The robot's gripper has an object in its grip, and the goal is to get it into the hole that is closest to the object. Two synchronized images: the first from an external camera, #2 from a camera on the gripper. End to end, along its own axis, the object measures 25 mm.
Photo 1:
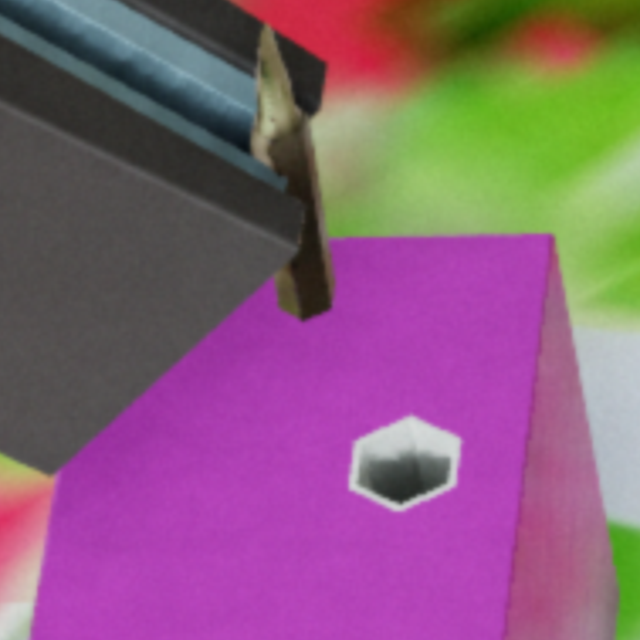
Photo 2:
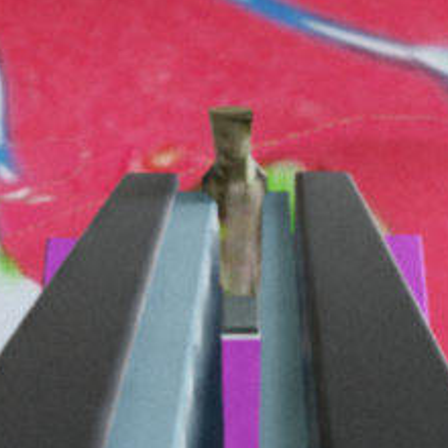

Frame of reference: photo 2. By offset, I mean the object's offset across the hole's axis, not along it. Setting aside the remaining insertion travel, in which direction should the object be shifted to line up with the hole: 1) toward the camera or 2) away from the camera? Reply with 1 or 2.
2

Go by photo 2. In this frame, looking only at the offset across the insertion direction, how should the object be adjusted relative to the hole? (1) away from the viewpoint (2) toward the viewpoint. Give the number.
1

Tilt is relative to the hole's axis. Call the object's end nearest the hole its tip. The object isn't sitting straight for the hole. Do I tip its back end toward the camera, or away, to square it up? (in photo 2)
Toward
